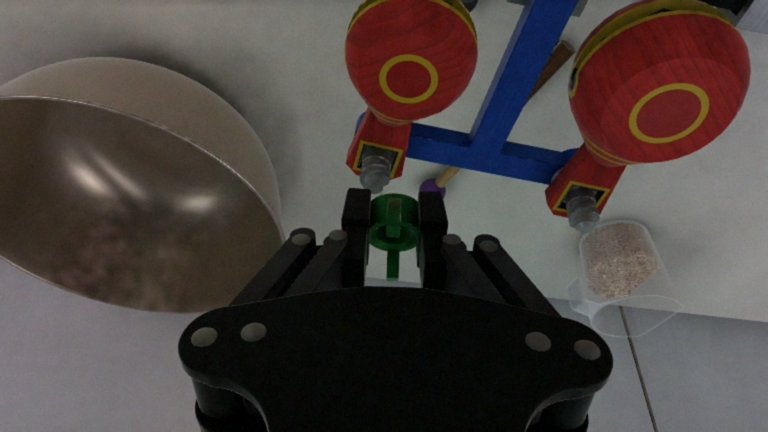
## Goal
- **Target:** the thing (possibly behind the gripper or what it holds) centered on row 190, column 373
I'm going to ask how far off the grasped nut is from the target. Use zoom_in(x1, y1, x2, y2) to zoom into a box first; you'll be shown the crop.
zoom_in(340, 120, 490, 270)
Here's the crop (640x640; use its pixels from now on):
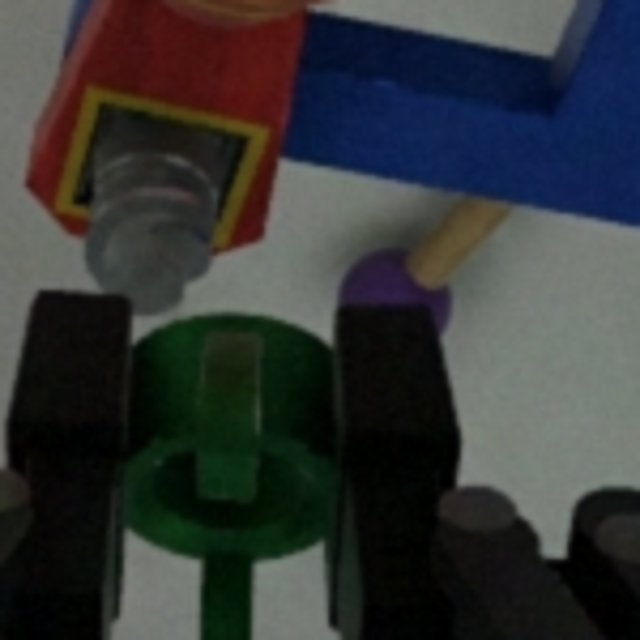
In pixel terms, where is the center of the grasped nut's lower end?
[234, 381]
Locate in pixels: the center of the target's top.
[143, 299]
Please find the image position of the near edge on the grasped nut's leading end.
[241, 308]
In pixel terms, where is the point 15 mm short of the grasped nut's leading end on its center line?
[226, 546]
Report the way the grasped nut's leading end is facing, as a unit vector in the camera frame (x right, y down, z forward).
[0.05, -0.81, 0.59]
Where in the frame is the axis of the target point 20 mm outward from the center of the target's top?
[127, 490]
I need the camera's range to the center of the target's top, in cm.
18.2 cm
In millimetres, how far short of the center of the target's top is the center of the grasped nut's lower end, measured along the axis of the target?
13.7 mm
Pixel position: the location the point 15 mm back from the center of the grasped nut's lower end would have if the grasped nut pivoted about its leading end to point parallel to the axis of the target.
[226, 538]
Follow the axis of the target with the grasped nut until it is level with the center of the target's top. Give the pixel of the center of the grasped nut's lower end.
[240, 252]
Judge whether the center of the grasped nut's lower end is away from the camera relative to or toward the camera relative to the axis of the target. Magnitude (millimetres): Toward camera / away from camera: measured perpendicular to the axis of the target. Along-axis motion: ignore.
Toward, 6.4 mm
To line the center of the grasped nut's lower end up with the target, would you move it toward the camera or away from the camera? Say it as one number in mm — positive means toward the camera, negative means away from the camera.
-6.4
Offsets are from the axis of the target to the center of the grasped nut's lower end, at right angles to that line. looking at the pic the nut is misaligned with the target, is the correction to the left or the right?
to the left
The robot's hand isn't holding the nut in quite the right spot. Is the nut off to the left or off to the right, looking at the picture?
It's off to the right.
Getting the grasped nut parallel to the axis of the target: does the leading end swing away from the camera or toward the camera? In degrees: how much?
Away, 4°
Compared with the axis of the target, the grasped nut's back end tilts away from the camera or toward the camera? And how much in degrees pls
Away, 4°
